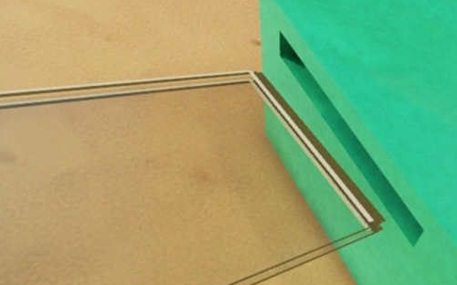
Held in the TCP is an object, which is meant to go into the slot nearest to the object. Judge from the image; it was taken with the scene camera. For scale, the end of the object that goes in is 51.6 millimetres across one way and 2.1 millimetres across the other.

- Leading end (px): (315, 137)

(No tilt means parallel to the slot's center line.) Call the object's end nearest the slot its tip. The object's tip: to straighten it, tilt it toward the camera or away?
Toward, by 6°.

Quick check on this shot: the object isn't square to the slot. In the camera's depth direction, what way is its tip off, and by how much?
Away from the camera, 6°

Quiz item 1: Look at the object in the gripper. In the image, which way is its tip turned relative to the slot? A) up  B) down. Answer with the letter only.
B

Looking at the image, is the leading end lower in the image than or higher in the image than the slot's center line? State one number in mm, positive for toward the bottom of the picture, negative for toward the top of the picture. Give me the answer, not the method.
0.0
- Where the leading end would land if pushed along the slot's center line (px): (340, 129)
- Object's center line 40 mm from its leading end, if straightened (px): (76, 213)
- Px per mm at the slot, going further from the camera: 2.0

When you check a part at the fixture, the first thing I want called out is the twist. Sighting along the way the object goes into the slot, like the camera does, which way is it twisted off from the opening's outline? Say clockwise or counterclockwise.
counterclockwise
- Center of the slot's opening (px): (340, 129)
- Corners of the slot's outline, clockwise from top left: (279, 30), (424, 230), (413, 247), (279, 55)
